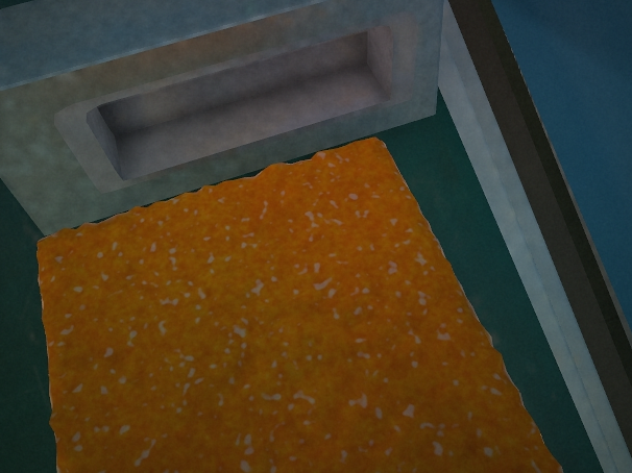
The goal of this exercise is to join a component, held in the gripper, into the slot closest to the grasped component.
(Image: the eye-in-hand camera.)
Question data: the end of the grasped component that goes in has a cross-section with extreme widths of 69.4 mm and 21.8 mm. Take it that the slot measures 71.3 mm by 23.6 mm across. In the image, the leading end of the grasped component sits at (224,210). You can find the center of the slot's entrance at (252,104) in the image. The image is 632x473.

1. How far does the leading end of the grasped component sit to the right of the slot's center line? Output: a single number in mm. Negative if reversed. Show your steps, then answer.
Leading end at (224,210), slot at (252,104)
Gap along the axis ≈ 28.5 mm
Pushed straight in, it lands at (195,120)
Its miss has a component of 58.6 px to the left
Scale that way ≈ 4.33 px/mm
Offset = 58.6 / 4.33 = 13.5 mm
Answer: -13.5
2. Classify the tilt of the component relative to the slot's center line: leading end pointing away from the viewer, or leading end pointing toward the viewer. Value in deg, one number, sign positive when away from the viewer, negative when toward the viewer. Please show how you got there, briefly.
Leading end at (224,210)
50 mm back along its center line: (298,447)
If it were straight, that would be at (297,441)
The difference has a component of 6.3 px away from the viewer
At about 2.13 px/mm, that's 6.3 / 2.13 = 3.0 mm
Its tail end leans asin(3.0 / 50) = 3° that way, so its leading end points toward the viewer
Answer: -3
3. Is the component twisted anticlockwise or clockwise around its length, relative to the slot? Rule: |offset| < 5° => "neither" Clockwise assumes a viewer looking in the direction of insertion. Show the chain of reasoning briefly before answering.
Across its leading end, its midline runs from (56,261) to (379,163)
Matched to the slot, that would run from (57,263) to (379,161)
So it's rolled about 1° clockwise
Answer: neither
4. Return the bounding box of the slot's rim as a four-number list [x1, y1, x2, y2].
[80, 21, 392, 182]
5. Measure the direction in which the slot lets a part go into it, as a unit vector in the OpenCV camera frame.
[-0.33, -0.74, 0.58]
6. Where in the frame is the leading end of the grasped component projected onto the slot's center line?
(287,191)
